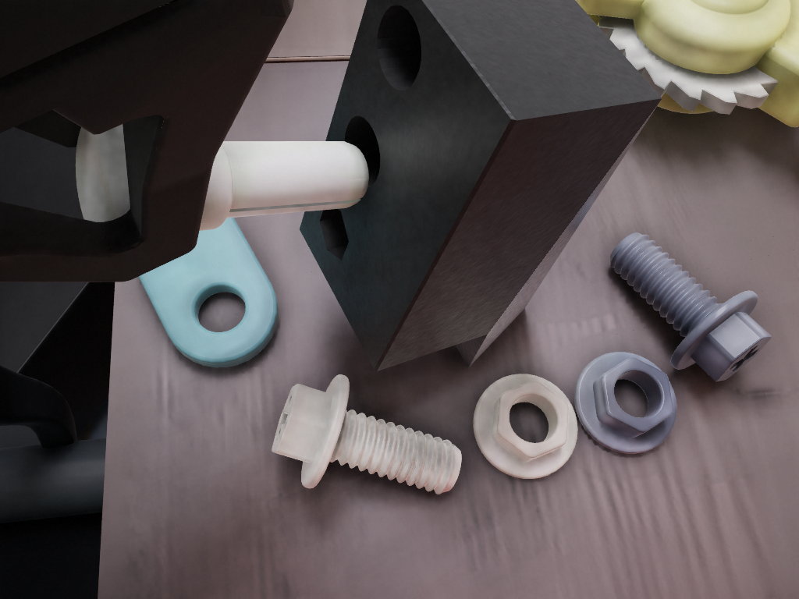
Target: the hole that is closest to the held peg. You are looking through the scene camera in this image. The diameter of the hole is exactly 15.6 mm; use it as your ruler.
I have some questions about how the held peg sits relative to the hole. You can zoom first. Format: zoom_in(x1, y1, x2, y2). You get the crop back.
zoom_in(180, 0, 470, 290)
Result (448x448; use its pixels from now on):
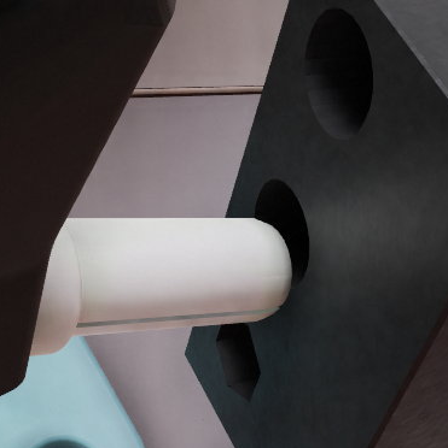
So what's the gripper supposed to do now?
Swing the held peg's back end 6° down in the image and 12° farther from the camera, pivoting on its leading end. Shift the held peg 4.5 mm up in the image. Then guide it straight in.
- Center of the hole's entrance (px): [280, 234]
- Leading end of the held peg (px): [266, 269]
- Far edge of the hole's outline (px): [256, 239]
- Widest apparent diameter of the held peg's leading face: 96 px
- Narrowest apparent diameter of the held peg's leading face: 60 px
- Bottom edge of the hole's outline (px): [290, 288]
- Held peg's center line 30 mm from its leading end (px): [83, 277]
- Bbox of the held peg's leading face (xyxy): [237, 221, 298, 316]
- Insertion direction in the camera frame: [0.84, -0.24, 0.49]
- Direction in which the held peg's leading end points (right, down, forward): [0.72, -0.15, 0.67]
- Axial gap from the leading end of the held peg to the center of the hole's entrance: 3.1 mm
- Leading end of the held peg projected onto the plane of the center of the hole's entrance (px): [285, 266]
